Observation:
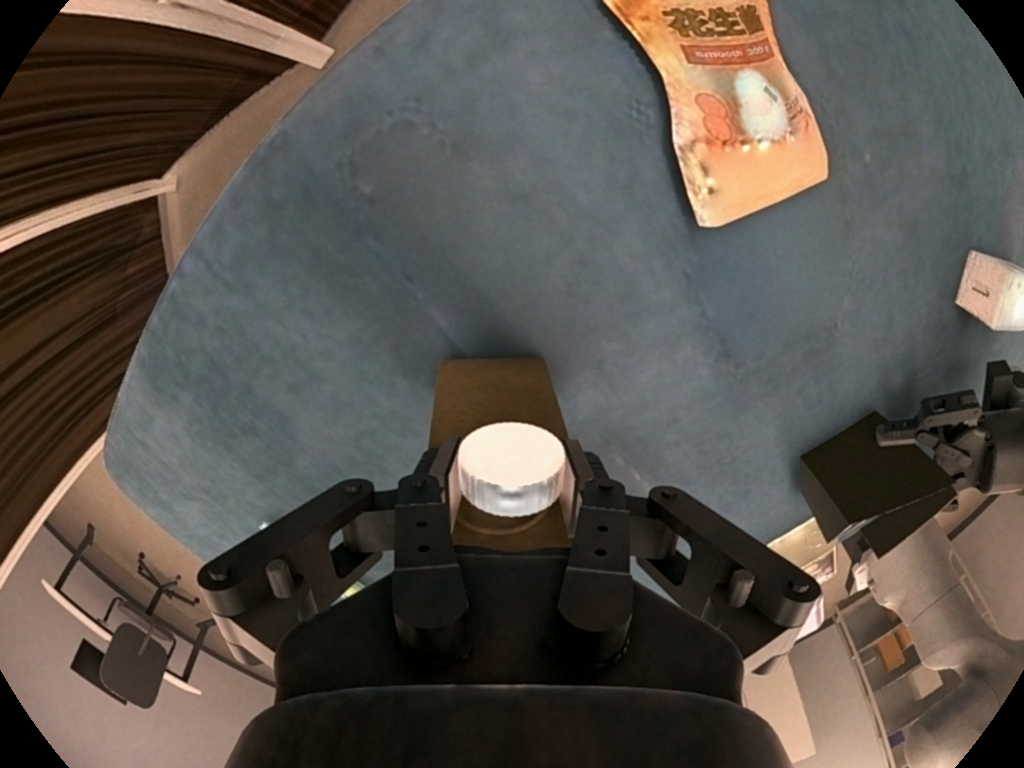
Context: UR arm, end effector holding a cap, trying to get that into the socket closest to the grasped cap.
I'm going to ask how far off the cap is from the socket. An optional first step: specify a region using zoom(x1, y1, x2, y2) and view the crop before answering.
zoom(410, 400, 620, 610)
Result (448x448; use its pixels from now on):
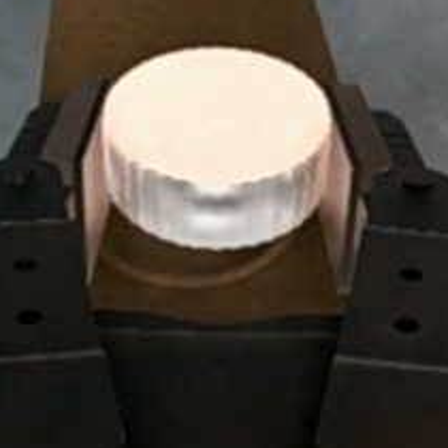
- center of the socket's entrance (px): (188, 194)
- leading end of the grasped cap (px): (215, 170)
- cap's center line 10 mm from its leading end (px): (217, 126)
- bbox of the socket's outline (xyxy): [84, 124, 292, 277]
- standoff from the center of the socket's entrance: 11.9 mm
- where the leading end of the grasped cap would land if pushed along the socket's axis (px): (214, 214)
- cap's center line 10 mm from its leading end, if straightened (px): (216, 130)
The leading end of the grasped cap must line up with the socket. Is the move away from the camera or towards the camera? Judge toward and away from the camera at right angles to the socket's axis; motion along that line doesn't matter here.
away
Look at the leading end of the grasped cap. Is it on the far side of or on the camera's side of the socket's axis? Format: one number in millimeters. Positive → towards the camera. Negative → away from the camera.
4.9
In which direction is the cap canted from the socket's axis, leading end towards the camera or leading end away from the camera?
towards
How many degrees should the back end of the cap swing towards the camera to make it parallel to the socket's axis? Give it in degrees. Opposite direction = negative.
5
